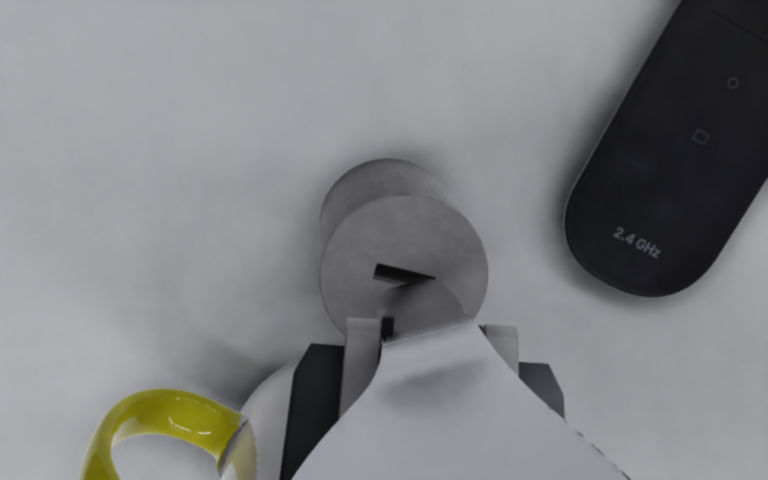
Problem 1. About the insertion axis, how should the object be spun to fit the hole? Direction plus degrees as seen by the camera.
CW 29°

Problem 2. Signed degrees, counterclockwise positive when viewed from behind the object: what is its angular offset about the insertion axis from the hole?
+29

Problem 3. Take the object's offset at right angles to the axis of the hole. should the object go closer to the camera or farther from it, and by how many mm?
closer to the camera, 3.0 mm

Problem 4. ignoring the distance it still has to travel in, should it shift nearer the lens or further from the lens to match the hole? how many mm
nearer the lens, 3.0 mm

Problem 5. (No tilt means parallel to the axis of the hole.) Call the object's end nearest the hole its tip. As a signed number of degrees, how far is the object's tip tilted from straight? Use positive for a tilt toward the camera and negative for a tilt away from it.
-14°

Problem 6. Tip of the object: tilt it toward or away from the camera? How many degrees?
Toward, 14°

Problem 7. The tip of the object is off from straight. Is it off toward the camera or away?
away

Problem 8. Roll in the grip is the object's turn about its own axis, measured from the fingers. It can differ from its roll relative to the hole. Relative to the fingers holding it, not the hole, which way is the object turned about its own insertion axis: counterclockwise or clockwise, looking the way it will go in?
Counterclockwise
